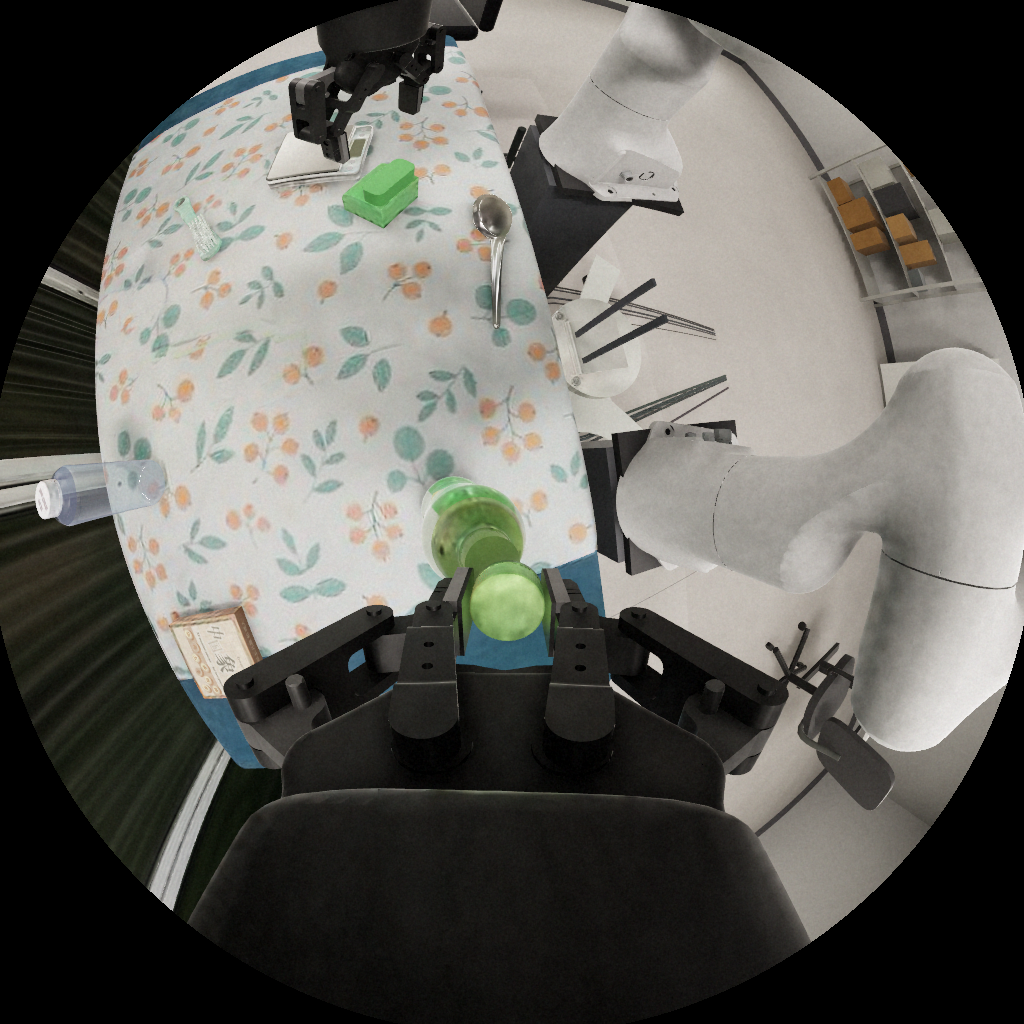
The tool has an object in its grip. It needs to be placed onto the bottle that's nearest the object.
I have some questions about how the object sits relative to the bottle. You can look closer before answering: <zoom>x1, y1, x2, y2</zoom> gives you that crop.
<zoom>420, 500, 600, 680</zoom>
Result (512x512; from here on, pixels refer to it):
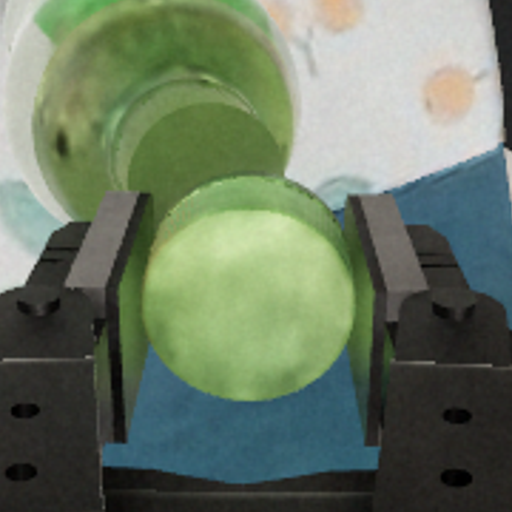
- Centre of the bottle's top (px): [206, 181]
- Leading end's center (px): [249, 265]
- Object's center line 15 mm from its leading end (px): [247, 304]
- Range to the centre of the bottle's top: 16.2 cm
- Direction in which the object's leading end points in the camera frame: [0.01, -0.15, 0.99]
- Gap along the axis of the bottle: 10 mm
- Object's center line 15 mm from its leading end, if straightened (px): [274, 303]
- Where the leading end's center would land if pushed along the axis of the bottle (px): [235, 243]
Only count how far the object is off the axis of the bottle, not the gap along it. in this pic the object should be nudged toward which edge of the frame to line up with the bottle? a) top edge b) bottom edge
a
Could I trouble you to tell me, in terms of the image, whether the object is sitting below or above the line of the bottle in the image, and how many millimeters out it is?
Below, 11 mm
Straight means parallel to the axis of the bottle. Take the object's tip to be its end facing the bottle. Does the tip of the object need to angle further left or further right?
Further left
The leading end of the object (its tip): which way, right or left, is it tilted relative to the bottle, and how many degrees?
Right, 14.4°
